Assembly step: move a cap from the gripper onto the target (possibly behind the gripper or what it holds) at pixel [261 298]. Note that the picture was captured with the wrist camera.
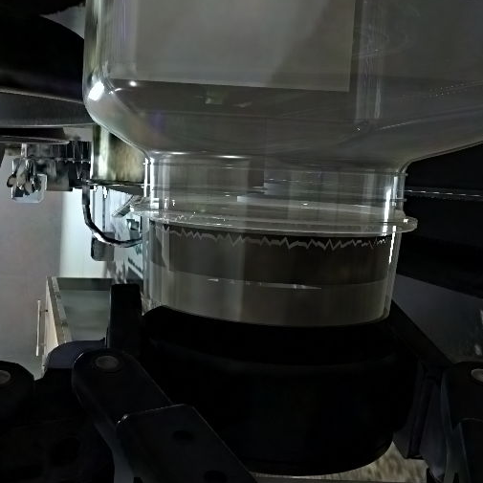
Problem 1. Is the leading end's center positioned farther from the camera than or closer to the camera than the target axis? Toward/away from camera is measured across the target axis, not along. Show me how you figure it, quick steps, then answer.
Leading end at x=264, y=326, target at x=261, y=298
Gap along the axis ≈ 7.6 mm
Pushed straight on, it lands at x=266, y=292
Its miss has a component of 6.6 px farther from the camera
Scale that way ≈ 0.85 px/mm
Offset = 6.6 / 0.85 = 7.8 mm
Final answer: Farther

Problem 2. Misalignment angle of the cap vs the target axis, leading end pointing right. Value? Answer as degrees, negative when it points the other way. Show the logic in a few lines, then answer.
Leading end at x=264, y=326
20 mm back along its center line: x=258, y=415
If it were straight, that would be at x=258, y=416
The difference has a component of 0.0 px right
At about 4.68 px/mm, that's 0.0 / 4.68 = 0.0 mm
Its tail end leans asin(0.0 / 20) = 0° that way
Final answer: 0

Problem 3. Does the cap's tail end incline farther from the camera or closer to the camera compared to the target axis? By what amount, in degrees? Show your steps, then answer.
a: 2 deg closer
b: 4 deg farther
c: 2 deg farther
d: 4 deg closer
Leading end at x=264, y=326
20 mm back along its center line: x=258, y=415
If it were straight, that would be at x=258, y=416
The difference has a component of 0.9 px farther from the camera
At about 1.63 px/mm, that's 0.9 / 1.63 = 0.6 mm
Its tail end leans asin(0.6 / 20) = 2° that way, so its leading end points closer to the camera
Final answer: c

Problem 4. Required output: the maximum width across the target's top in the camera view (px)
246 px

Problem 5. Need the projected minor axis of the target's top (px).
45 px

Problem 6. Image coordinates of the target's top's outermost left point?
x=144, y=288

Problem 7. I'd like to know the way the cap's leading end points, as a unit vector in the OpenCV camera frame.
[0.04, -0.99, -0.10]
